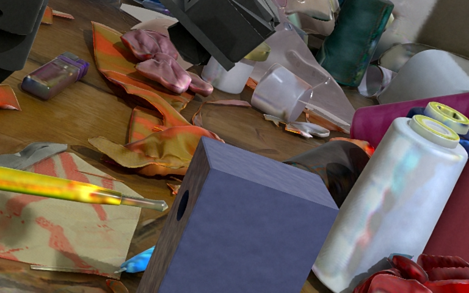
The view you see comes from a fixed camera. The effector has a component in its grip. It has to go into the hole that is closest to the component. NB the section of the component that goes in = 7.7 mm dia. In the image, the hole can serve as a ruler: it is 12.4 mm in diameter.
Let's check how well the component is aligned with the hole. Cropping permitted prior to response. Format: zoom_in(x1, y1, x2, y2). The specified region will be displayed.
zoom_in(100, 140, 220, 260)
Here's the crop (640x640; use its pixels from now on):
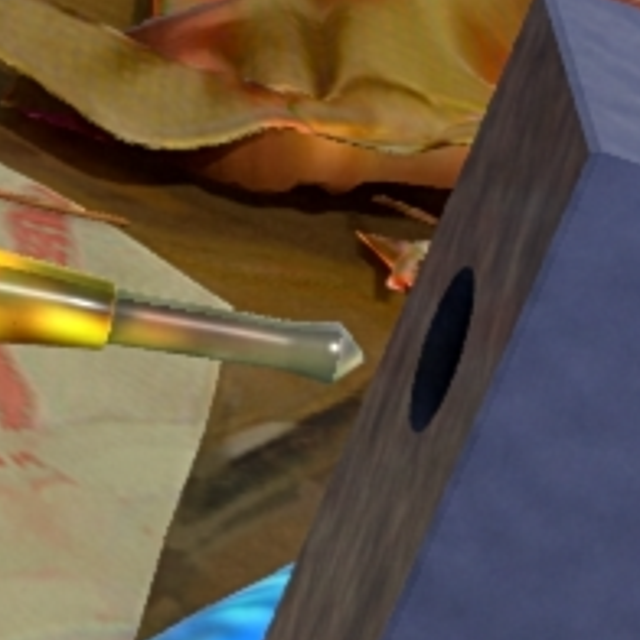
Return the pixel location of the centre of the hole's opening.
(442, 349)
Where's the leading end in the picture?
(367, 359)
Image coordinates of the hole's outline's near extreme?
(461, 355)
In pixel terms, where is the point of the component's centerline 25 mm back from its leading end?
(15, 299)
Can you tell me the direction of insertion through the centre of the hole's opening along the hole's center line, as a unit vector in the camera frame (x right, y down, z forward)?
[0.91, 0.31, 0.26]
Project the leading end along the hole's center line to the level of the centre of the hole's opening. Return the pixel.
(427, 378)
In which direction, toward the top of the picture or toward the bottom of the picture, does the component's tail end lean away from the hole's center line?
Down
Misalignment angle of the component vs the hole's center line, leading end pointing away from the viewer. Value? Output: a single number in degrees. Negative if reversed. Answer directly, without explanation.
-5
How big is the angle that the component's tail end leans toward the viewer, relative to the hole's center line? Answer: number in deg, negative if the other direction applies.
-5
